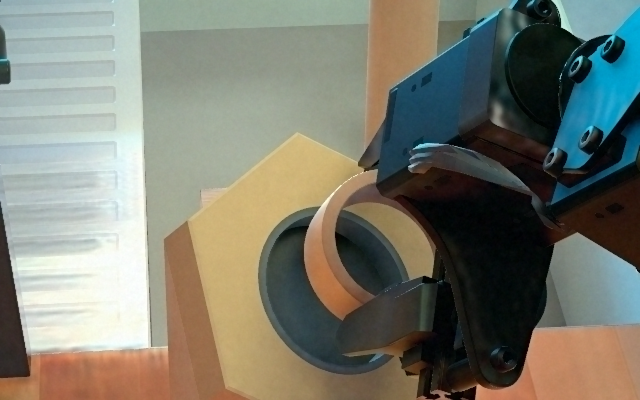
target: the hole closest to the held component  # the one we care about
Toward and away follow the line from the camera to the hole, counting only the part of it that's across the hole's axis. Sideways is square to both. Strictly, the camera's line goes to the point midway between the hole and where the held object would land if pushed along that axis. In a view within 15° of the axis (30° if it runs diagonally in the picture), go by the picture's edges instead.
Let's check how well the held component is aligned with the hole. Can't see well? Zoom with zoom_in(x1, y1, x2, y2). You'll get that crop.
zoom_in(200, 110, 490, 400)
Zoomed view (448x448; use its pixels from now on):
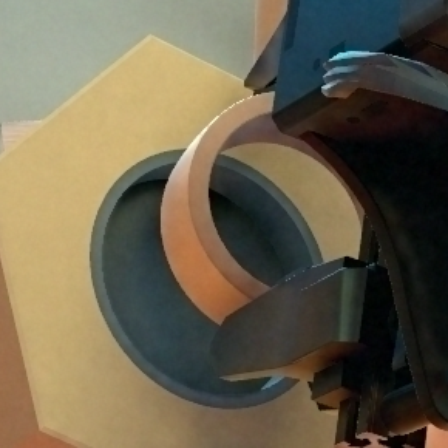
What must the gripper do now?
Swing the held component's rear end 5.3 deg down in the image and 8.9 deg away from the camera, pivoting on its leading end. Shift the held component 0.7 mm down in the image and 8.8 mm towards the camera. Then slide it straight in.
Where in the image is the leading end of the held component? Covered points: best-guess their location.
(272, 232)
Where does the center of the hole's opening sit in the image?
(211, 277)
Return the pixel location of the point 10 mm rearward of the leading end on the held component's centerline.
(292, 213)
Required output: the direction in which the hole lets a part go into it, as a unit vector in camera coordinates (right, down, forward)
[-0.47, 0.34, 0.81]
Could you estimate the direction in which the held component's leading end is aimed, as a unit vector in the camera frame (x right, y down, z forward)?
[-0.31, 0.35, 0.88]
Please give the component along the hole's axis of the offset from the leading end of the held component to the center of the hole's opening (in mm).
9.5 mm
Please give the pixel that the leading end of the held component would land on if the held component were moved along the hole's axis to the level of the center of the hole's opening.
(244, 250)
